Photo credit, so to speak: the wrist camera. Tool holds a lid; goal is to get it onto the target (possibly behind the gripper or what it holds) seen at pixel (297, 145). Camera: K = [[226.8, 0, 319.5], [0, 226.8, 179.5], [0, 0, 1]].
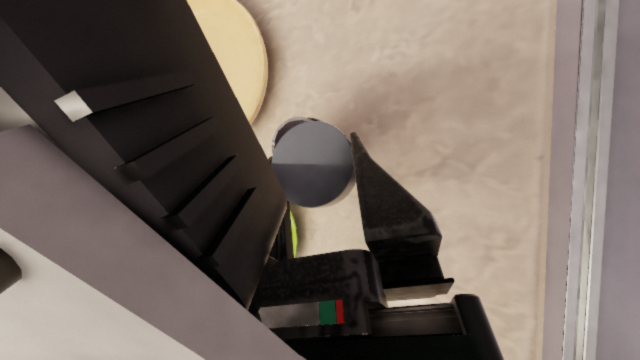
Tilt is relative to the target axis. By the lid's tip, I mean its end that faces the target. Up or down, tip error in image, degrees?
Down 5°
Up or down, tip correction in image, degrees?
Up 5°
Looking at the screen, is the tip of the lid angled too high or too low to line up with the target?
Too low
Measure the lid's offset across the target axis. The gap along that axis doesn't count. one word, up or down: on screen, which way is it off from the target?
down
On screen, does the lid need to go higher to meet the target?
Yes
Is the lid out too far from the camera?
No
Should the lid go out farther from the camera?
Yes
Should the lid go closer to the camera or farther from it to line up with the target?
Farther
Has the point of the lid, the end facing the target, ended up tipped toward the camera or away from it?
Toward the camera
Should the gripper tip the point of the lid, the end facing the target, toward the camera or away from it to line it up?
Away from it
